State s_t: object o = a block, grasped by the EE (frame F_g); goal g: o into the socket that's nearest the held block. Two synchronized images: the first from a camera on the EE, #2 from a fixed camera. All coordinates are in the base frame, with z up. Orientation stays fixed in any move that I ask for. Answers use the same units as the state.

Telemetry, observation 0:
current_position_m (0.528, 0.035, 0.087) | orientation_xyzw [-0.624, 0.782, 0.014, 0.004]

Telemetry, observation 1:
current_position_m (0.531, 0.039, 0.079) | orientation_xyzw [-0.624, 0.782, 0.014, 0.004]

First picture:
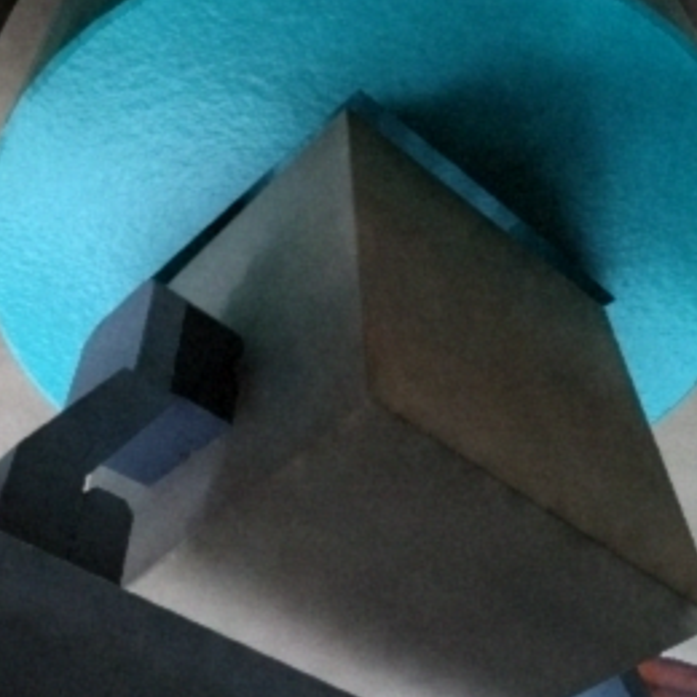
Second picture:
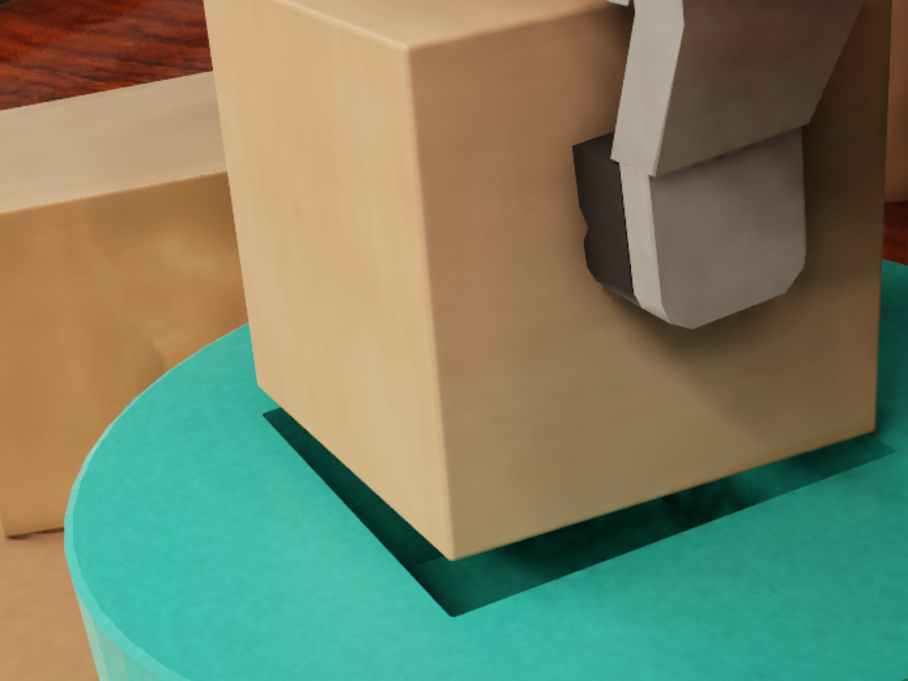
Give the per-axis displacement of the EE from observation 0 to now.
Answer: (0.003, 0.004, -0.008)

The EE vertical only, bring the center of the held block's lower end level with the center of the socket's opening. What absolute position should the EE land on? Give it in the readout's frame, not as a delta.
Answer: (0.531, 0.039, 0.075)

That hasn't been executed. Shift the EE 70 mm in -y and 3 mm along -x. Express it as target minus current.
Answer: (-0.003, -0.070, 0.000)
